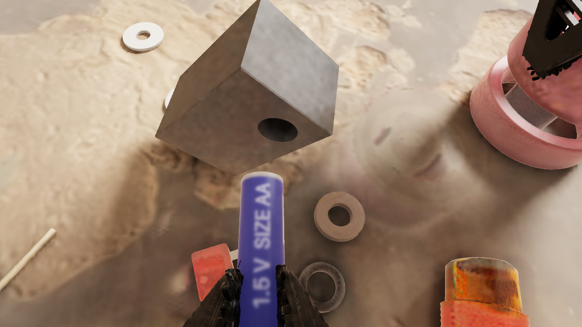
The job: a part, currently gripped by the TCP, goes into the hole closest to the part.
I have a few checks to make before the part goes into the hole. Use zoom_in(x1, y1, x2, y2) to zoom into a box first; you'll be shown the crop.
zoom_in(50, 27, 350, 327)
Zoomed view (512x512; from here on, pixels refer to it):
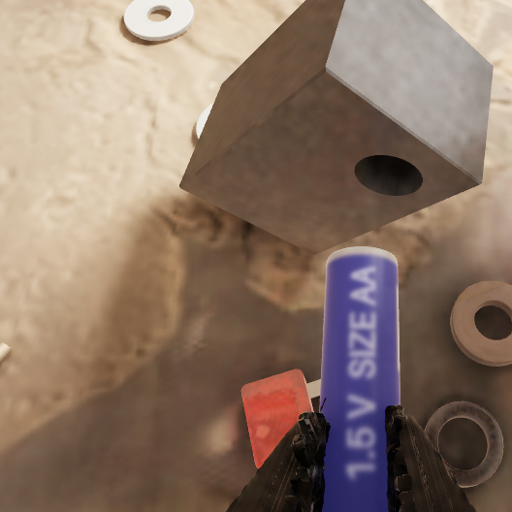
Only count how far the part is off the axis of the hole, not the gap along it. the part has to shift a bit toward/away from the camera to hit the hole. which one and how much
toward, 2.1 mm
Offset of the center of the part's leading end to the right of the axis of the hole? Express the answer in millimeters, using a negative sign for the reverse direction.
-2.2
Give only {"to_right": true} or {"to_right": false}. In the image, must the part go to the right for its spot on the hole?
{"to_right": true}
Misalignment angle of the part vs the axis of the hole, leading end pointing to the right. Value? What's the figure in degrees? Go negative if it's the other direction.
-10
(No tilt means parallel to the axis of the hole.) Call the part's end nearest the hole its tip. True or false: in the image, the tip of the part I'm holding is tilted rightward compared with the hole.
False
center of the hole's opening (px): (388, 176)
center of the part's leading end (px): (362, 254)
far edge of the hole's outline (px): (384, 194)
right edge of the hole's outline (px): (422, 183)
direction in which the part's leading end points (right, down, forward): [-0.03, -0.88, 0.47]
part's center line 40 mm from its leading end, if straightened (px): (320, 453)
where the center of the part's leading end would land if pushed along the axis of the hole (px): (378, 179)
